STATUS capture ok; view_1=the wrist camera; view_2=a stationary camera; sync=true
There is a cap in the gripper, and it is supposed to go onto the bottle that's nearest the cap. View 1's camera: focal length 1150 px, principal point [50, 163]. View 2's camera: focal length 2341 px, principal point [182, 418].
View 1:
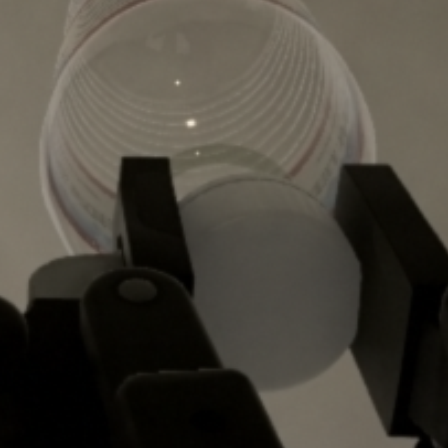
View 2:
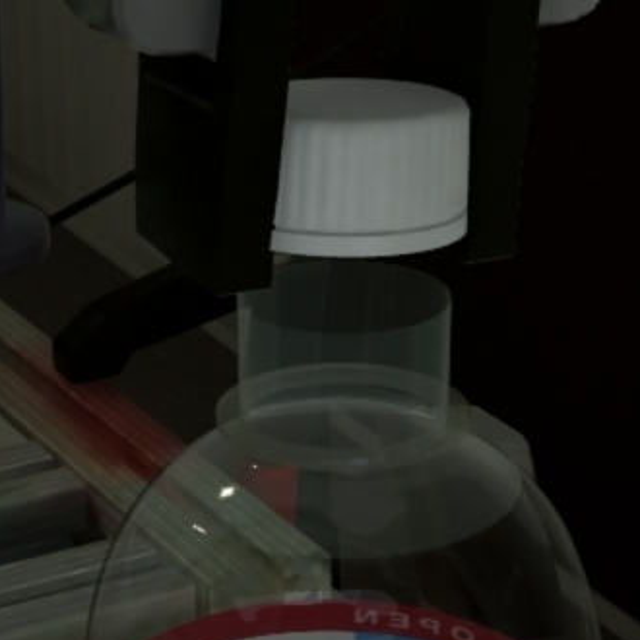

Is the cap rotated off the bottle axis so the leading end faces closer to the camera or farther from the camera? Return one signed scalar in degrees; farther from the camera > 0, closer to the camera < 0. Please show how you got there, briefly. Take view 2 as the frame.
If it were straight, the cap would be seen about 72° from end-on
It's seen about 76° from end-on
Its back end leans 76 - 72 = 4° farther from the camera, so its leading end points closer to the camera
=> -4
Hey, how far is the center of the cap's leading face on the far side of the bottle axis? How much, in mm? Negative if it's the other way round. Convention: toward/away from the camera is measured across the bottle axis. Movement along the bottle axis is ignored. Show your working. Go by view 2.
View 2: leading end at [342, 226], bottle at [342, 407]
View 1: leading end at [246, 263], bottle at [217, 232]
Let g be the gap along the axis, d the offset away from view 2's camera, and s the offset to the right in view 2
s ≈ -0.1 mm
In view 2 it looks 20.7 mm out along the axis: 0.92 g + 0.39 d = 20.7
In view 1 it looks 5.3 mm out along the axis: 0.41 g - 0.65 d + 0.64 s = 5.3
Solving: g = 20.5 mm, d = 4.7 mm
=> +4.7
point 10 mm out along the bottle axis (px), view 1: [222, 257]
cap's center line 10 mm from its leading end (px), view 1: [258, 290]
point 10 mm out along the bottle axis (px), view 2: [343, 326]
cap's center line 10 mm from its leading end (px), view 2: [345, 140]
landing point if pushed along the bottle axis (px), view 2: [342, 392]
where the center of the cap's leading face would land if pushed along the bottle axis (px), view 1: [233, 210]
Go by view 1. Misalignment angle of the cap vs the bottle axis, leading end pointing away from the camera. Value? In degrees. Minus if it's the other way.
+2
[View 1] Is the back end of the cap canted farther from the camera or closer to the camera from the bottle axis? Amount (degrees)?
2° closer
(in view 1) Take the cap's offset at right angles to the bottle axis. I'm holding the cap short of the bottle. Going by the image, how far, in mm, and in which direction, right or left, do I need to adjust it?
3.2 mm, left
